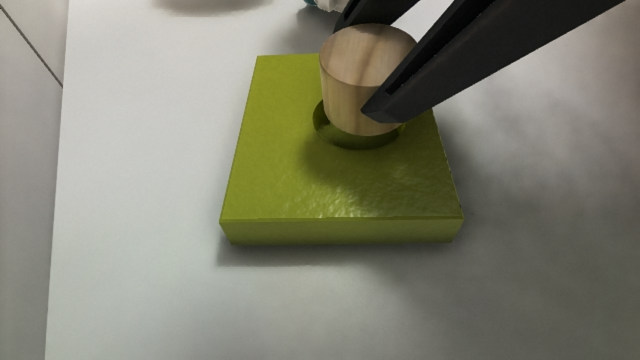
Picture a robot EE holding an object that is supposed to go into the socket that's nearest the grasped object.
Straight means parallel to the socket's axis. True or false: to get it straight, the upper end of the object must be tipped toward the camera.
False
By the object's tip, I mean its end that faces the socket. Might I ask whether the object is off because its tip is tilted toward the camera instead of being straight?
No
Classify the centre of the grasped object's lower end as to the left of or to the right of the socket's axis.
right
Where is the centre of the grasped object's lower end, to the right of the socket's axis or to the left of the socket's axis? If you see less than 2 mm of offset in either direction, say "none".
right
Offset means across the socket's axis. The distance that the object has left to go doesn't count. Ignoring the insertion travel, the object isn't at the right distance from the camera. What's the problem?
It's too close to the camera.
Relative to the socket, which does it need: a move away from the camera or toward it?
away
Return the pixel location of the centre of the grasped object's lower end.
(366, 103)
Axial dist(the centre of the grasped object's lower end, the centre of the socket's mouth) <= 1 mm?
no
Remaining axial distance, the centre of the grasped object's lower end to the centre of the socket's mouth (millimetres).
9.2 mm
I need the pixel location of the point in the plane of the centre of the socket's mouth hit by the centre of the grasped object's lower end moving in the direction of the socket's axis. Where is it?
(365, 122)
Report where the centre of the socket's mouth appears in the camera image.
(358, 116)
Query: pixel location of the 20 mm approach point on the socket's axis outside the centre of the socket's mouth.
(360, 72)
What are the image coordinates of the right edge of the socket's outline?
(405, 118)
